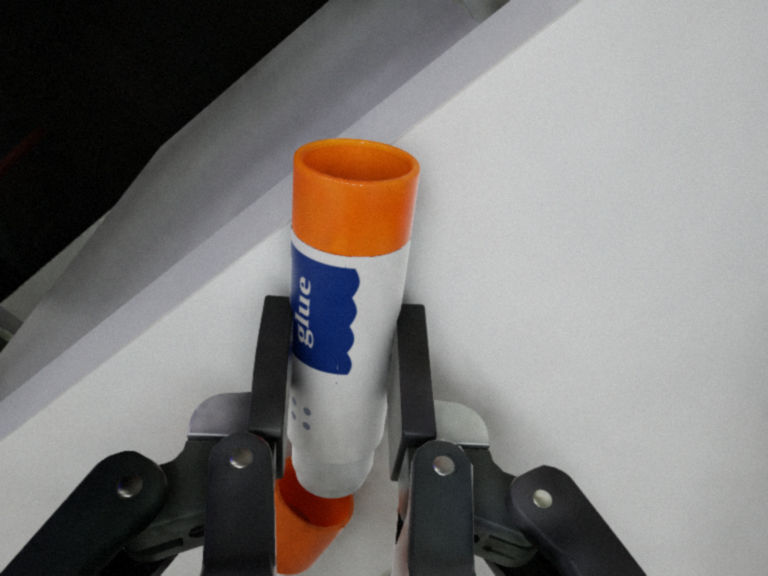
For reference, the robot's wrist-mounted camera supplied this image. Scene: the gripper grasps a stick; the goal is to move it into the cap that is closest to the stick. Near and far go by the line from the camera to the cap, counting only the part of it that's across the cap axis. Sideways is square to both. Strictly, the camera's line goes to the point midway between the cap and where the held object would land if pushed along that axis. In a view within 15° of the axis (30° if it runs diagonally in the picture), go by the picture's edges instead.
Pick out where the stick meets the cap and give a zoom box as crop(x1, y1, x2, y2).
crop(210, 176, 610, 576)
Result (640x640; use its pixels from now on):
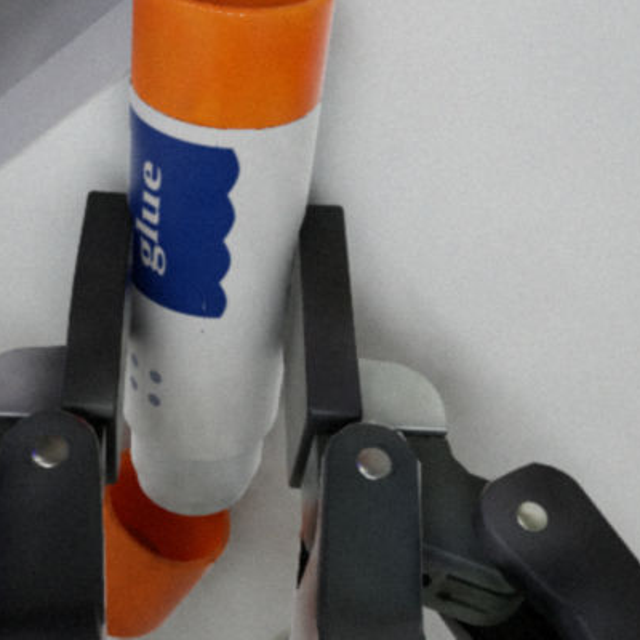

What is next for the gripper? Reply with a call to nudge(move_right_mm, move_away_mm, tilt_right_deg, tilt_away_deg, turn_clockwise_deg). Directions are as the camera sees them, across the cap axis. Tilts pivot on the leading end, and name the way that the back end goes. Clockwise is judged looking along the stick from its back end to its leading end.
nudge(0.0, 0.1, 22, 12, 0)

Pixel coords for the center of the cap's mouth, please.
[168, 503]

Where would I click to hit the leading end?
[194, 468]

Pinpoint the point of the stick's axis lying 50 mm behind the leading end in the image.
[213, 249]

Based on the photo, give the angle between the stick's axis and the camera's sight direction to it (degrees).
41 deg

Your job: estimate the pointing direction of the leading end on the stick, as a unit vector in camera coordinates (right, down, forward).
[-0.10, 0.84, 0.53]

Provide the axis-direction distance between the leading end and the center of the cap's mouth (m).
0.0107 m

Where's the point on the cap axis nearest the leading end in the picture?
[194, 468]

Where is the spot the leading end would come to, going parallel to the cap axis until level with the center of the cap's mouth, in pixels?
[168, 503]

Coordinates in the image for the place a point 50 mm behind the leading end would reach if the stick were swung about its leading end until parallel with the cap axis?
[339, 277]

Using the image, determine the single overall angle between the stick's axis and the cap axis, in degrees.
25 deg
